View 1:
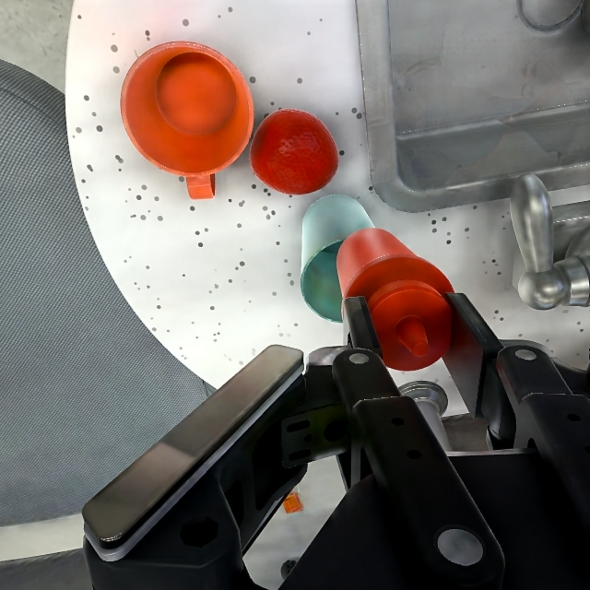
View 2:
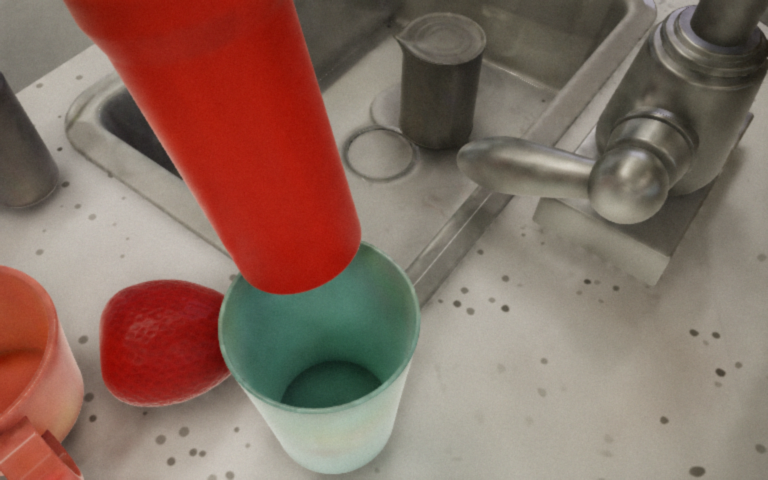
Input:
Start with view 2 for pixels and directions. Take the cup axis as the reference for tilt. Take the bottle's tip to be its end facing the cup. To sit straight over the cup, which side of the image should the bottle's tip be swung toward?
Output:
Left

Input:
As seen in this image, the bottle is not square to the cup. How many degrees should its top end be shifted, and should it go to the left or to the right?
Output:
11 degrees, to the right

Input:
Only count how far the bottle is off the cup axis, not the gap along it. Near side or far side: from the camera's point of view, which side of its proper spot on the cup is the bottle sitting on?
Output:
Far side

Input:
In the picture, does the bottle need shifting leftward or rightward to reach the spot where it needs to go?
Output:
It needs shifting rightward.

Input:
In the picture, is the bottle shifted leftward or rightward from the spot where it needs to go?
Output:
It's shifted leftward.

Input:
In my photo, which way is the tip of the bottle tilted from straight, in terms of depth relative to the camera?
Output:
Toward the camera

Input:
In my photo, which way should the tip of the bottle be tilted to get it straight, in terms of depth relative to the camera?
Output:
Away from the camera
